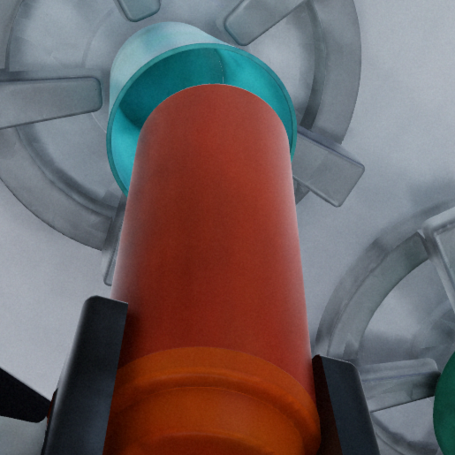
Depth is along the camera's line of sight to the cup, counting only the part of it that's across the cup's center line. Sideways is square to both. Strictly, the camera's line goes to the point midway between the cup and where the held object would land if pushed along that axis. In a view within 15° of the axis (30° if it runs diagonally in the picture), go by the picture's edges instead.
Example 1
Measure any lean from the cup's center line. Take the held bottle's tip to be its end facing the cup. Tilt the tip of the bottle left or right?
Left
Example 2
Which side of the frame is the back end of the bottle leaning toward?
Left
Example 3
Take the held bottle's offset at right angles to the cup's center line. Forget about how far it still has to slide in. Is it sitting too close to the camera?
Yes
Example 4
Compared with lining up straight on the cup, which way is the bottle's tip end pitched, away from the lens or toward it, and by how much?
Toward the lens, 5°
